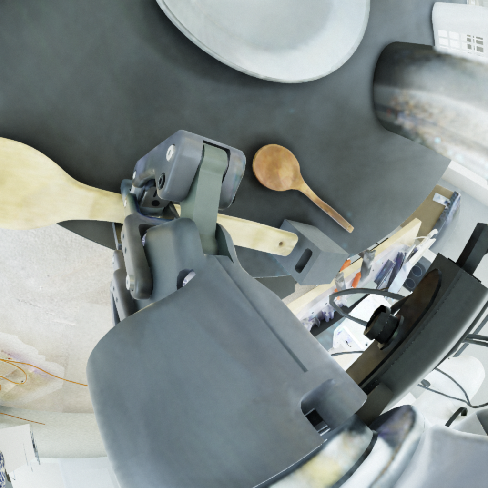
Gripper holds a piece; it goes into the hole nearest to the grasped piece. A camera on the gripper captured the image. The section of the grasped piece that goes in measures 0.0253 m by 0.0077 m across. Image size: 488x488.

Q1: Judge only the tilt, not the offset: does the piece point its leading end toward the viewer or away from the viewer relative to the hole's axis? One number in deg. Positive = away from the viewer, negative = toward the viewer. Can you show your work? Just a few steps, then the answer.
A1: Leading end at (293,245)
50 mm back along its center line: (252,236)
If it were straight, that would be at (254,240)
The difference has a component of 2.6 px away from the viewer
At about 0.75 px/mm, that's 2.6 / 0.75 = 3.5 mm
Its tail end leans asin(3.5 / 50) = 4° that way, so its leading end points toward the viewer
=> -4
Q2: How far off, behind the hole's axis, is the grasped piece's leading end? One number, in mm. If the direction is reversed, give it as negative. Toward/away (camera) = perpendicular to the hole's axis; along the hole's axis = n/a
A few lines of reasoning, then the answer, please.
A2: Leading end at (293,245), hole at (303,260)
Gap along the axis ≈ 15.1 mm
Pushed straight in, it lands at (302,246)
Its miss has a component of 2.2 px away from the viewer
Scale that way ≈ 0.76 px/mm
Offset = 2.2 / 0.76 = 2.9 mm
=> 2.9
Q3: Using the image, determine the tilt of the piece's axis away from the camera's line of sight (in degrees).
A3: 45°
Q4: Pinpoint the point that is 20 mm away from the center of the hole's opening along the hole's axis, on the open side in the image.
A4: (290,259)
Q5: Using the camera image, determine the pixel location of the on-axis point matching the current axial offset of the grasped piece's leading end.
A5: (293,260)
